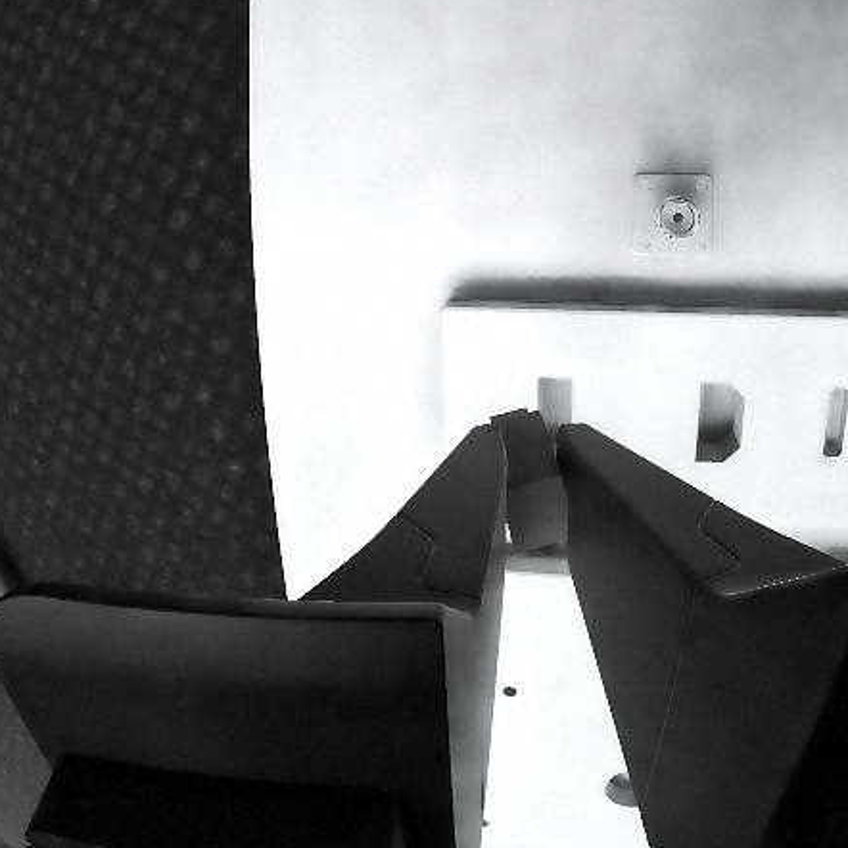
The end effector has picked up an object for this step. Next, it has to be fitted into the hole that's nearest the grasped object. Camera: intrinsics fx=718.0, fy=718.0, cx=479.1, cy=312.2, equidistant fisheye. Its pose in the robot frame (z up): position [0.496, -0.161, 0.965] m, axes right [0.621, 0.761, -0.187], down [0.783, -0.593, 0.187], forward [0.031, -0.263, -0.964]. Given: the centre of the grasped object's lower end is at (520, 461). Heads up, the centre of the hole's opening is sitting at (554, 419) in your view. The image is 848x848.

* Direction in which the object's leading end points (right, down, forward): [-0.04, -0.09, 1.00]
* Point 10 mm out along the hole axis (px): (550, 435)
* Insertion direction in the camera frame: [0.19, -0.19, 0.96]
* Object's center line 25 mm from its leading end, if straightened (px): (496, 528)
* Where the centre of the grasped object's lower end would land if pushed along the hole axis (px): (542, 398)
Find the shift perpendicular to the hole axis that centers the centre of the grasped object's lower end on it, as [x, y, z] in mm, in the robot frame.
[5.4, -0.8, 0.0]
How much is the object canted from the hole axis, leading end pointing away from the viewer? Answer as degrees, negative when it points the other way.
9
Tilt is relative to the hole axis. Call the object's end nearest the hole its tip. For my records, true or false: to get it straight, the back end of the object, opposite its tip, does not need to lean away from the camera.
False
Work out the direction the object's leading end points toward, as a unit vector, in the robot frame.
[-0.06, -0.24, -0.97]
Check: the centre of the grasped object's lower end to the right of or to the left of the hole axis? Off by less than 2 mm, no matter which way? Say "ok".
Left
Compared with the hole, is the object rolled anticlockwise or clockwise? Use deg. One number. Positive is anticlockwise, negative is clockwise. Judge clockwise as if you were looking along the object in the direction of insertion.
15
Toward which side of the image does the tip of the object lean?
Left
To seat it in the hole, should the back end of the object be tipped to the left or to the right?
left
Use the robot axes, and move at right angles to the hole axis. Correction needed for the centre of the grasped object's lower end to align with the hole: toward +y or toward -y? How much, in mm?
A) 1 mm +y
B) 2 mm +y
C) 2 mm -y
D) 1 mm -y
D
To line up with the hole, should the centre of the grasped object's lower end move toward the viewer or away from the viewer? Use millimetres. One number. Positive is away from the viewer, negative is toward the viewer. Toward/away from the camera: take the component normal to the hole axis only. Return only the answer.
4
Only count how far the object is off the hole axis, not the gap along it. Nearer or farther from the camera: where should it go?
farther
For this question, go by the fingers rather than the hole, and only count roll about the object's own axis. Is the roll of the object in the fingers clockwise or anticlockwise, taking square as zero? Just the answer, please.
Anticlockwise
